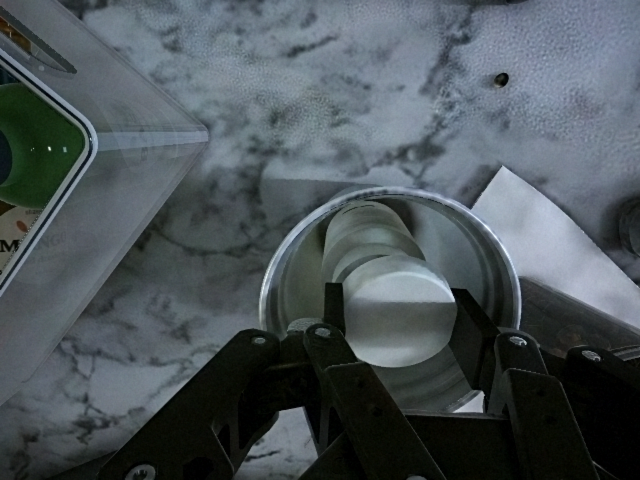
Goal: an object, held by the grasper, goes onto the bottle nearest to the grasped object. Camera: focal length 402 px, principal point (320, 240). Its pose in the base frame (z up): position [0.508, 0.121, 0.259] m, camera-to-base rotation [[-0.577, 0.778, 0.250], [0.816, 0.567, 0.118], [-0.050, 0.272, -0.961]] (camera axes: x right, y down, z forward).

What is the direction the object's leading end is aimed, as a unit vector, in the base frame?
[-0.14, -0.15, -0.98]
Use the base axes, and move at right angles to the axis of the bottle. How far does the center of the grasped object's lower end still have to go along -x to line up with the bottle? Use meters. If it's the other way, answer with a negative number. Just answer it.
-0.0038
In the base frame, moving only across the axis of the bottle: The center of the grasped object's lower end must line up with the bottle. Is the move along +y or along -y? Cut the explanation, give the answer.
-y
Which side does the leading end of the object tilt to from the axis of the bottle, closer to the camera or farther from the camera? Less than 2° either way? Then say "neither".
closer
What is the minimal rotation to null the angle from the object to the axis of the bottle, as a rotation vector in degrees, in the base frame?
[9, -8, 0]
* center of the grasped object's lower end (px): (392, 303)
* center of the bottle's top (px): (378, 299)
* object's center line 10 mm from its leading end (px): (396, 319)
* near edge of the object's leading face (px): (380, 256)
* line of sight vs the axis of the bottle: 24.7°
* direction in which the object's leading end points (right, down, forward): [0.01, -0.46, 0.89]
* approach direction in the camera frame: [0.05, -0.27, 0.96]
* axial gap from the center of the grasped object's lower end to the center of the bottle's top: 0.0060 m
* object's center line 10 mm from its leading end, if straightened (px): (395, 314)
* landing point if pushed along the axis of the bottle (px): (390, 297)
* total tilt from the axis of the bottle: 11.9°
